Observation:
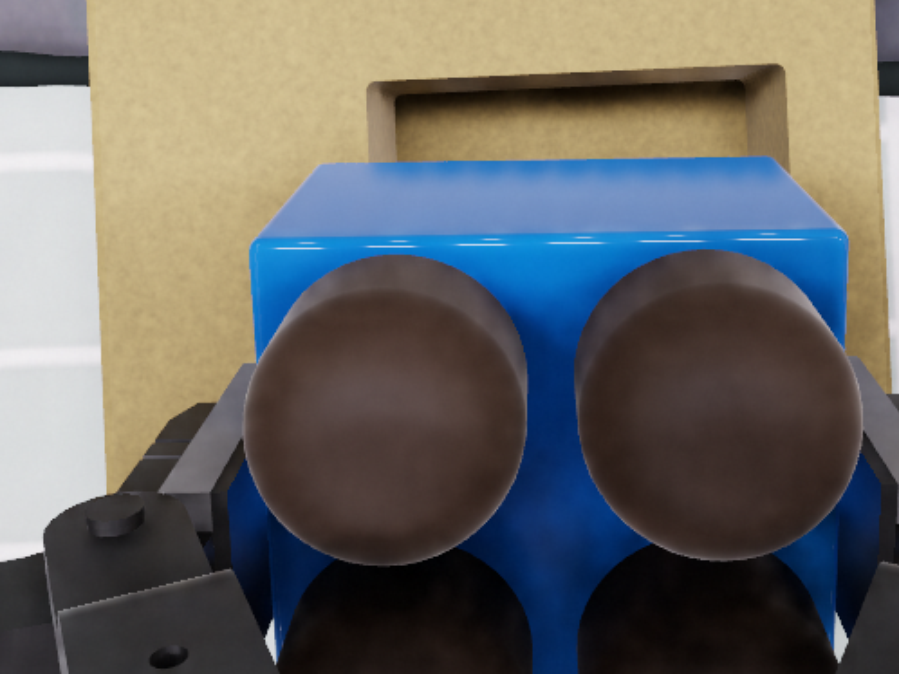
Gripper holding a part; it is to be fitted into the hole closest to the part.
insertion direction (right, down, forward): [0.00, 0.01, 1.00]
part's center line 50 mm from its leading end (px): [554, 574]
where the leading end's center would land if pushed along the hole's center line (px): [547, 358]
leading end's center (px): [548, 377]
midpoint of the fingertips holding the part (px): [550, 437]
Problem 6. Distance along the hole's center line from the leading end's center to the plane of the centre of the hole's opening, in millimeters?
Unclear when looking along the axis: probably 5 to 24 mm. A look from the side would help.
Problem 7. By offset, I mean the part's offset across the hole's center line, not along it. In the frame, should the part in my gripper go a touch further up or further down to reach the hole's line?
up
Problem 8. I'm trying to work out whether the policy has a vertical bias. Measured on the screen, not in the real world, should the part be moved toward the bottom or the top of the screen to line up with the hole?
Top
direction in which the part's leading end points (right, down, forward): [0.00, -0.20, 0.98]
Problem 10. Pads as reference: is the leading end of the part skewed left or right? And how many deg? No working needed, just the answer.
0 degrees
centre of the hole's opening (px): [584, 282]
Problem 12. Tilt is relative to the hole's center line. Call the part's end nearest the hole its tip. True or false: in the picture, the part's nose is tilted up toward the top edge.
True
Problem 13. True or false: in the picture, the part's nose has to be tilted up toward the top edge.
False
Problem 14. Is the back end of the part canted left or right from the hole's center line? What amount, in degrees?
0 degrees
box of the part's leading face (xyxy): [313, 155, 776, 584]
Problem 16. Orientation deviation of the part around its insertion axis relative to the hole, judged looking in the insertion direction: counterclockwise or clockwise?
clockwise
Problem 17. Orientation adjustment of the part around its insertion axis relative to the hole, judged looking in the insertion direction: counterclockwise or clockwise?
counterclockwise
